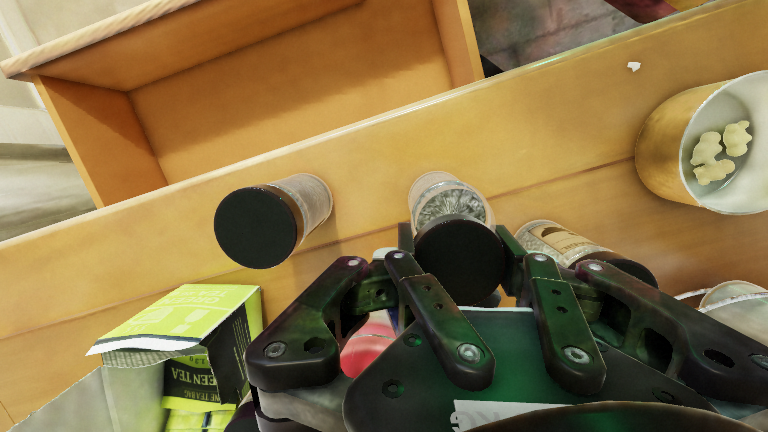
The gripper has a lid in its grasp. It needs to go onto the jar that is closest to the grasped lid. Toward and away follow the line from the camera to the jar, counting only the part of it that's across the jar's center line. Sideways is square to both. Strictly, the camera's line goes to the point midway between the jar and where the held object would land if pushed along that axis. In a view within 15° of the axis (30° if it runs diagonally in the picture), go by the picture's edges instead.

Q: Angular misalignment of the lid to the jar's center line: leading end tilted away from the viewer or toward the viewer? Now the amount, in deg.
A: toward, 0.9°
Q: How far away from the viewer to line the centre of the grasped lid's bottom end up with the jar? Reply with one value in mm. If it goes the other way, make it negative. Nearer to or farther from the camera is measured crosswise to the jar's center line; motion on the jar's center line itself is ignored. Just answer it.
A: -12.1
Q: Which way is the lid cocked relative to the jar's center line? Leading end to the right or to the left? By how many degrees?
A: left, 0.3°
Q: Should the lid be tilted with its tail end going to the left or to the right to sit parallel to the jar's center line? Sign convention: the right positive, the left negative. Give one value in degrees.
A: -0.3
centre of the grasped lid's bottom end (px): (453, 256)
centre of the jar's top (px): (451, 220)
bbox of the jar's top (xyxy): [411, 181, 491, 258]
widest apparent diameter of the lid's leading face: 89 px
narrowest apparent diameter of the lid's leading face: 82 px
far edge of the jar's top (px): (469, 253)
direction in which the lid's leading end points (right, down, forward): [0.04, -0.23, 0.97]
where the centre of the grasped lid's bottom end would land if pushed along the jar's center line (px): (448, 246)
